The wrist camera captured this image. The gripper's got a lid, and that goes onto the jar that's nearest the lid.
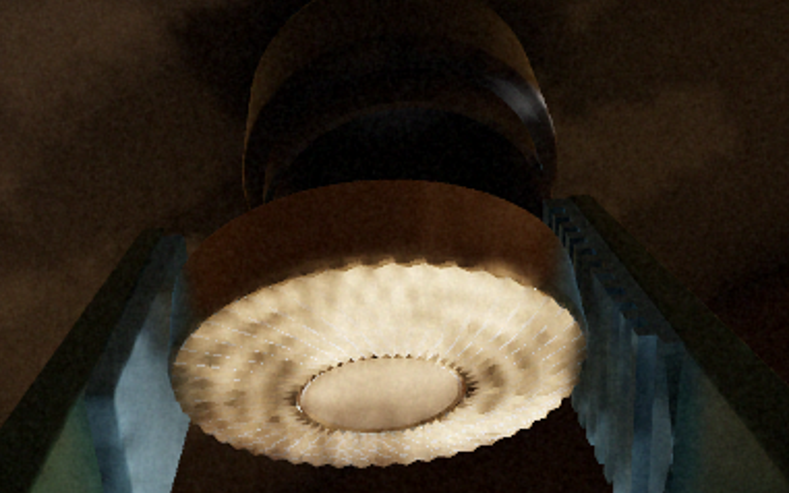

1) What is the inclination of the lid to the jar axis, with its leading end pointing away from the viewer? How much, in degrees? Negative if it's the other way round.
-15
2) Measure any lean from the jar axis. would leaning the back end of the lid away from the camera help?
no
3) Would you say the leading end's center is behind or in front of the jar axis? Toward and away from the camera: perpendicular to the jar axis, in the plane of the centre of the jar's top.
In front
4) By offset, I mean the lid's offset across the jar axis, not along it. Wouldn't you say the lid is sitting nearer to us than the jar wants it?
Yes
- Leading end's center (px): (374, 307)
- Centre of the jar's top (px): (406, 227)
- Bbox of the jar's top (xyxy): [262, 101, 552, 330]
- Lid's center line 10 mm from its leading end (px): (379, 371)
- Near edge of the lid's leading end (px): (357, 179)
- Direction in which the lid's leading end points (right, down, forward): [-0.06, -0.80, 0.60]
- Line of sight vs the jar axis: 38°
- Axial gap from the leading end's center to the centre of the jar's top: 22.4 mm
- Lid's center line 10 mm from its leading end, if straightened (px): (377, 360)
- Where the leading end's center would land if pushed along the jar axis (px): (367, 210)
